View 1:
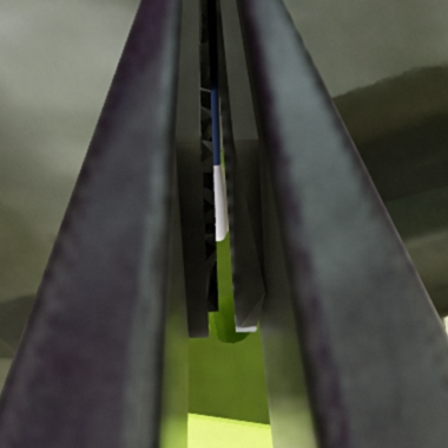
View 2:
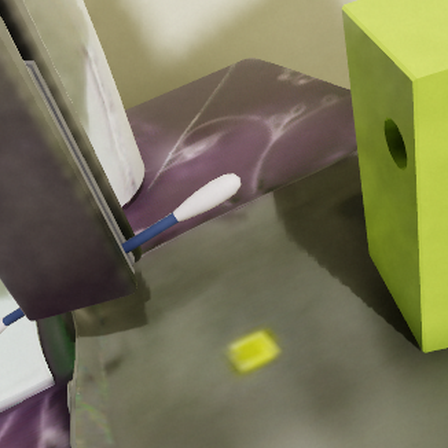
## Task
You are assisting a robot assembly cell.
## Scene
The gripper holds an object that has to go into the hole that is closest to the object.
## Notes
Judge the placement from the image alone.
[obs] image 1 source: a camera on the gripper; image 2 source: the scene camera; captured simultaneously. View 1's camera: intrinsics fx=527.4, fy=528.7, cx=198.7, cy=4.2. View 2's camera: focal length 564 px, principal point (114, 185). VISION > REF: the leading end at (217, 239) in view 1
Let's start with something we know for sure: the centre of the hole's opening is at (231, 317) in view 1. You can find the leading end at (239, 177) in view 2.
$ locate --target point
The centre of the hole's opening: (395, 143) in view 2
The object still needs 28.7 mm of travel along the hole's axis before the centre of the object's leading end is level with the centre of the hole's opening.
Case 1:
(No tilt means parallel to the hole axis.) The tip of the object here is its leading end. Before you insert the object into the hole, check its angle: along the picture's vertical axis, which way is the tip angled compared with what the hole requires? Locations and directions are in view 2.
Up

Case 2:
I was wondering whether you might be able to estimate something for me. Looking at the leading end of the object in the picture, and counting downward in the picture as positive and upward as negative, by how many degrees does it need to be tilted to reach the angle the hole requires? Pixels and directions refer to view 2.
+15°

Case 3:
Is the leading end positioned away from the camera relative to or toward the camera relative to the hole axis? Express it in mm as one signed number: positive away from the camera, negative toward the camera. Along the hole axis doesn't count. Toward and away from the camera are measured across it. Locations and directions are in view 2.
-0.9

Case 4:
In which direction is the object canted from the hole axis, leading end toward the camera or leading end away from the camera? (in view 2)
Toward

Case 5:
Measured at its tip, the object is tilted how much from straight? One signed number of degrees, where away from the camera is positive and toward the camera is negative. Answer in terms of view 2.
-14°

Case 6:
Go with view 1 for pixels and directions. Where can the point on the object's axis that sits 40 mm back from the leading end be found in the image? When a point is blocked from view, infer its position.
(210, 24)

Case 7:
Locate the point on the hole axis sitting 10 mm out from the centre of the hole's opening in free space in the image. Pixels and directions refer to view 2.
(340, 159)

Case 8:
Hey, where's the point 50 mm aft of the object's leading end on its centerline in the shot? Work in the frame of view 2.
(53, 292)

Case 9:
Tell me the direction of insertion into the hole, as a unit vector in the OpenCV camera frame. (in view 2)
[0.94, -0.28, -0.19]

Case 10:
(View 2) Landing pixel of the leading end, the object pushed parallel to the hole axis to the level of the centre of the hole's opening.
(393, 133)

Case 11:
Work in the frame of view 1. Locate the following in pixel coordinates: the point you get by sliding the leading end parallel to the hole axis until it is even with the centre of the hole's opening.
(232, 328)

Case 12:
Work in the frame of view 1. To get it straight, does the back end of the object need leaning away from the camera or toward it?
Toward the camera

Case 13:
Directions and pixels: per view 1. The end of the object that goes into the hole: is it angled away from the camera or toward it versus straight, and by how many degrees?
Toward the camera, 20°

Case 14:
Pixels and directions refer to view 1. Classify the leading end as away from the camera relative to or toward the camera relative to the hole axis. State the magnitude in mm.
Toward, 2.2 mm

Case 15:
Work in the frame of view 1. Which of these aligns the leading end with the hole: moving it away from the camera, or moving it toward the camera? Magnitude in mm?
Away, 2.2 mm
